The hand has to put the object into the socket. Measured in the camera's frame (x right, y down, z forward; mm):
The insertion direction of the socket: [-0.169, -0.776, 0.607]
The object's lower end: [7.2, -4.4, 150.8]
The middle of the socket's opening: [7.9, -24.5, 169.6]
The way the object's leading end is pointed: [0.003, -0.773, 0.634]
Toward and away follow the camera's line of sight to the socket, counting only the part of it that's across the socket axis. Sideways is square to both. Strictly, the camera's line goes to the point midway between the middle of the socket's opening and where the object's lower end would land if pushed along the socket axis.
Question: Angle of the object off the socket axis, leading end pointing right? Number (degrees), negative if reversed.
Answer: 9
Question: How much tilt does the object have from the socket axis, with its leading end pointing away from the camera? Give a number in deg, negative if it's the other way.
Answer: 3
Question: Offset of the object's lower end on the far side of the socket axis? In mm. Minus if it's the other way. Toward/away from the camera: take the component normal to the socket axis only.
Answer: -3.5
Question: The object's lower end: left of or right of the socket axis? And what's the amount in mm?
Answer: left, 4.7 mm
